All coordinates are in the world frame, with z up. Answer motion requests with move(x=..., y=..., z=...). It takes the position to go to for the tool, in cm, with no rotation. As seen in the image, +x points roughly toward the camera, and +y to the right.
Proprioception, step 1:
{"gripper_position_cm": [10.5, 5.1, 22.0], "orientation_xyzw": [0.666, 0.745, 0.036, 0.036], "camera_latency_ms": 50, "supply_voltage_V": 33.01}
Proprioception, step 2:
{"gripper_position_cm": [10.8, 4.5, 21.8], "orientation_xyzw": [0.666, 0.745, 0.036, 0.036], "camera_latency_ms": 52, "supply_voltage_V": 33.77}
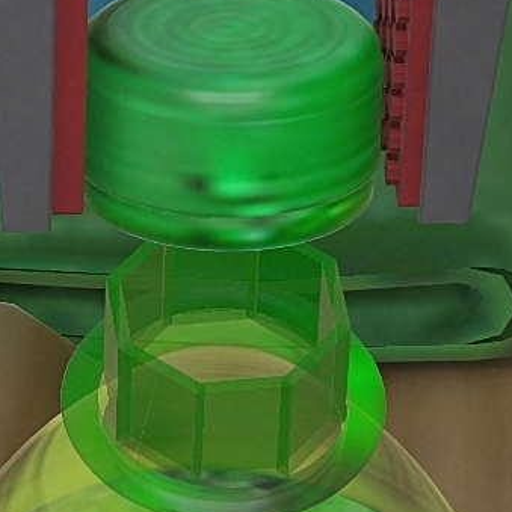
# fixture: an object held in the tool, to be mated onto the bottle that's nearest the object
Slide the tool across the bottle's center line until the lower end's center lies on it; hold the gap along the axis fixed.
move(x=11.0, y=4.6, z=21.8)
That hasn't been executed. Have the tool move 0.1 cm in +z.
move(x=10.8, y=4.5, z=21.9)
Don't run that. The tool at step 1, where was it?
[10.5, 5.1, 22.0]
